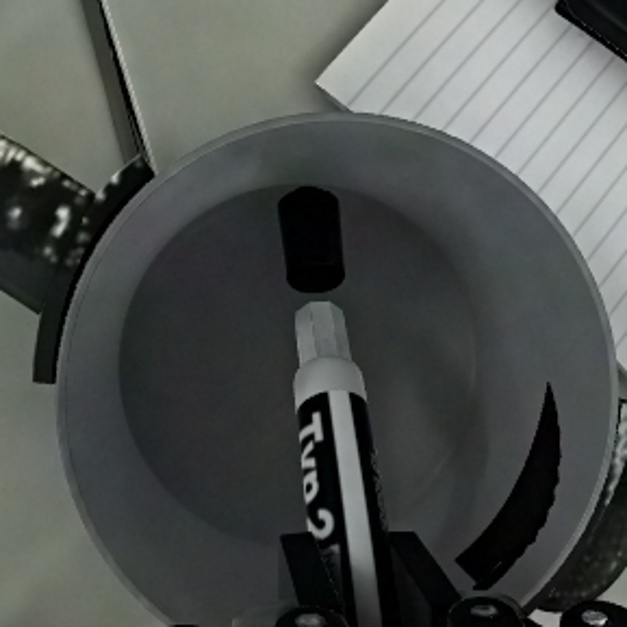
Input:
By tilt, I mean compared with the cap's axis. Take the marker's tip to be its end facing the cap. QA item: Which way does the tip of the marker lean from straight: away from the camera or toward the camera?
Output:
The tip leans 13° away from the camera.

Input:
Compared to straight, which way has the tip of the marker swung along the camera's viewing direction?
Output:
Away from the camera

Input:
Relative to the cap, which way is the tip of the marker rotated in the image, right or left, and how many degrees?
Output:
Left, 2 degrees

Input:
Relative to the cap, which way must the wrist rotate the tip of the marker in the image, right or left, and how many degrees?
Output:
Right, 2 degrees

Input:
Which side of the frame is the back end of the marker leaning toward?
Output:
Right

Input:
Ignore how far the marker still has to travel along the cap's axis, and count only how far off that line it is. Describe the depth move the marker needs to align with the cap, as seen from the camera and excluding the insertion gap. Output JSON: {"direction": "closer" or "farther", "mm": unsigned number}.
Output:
{"direction": "farther", "mm": 3.7}

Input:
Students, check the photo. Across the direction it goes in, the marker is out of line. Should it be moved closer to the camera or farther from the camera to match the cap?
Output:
Farther
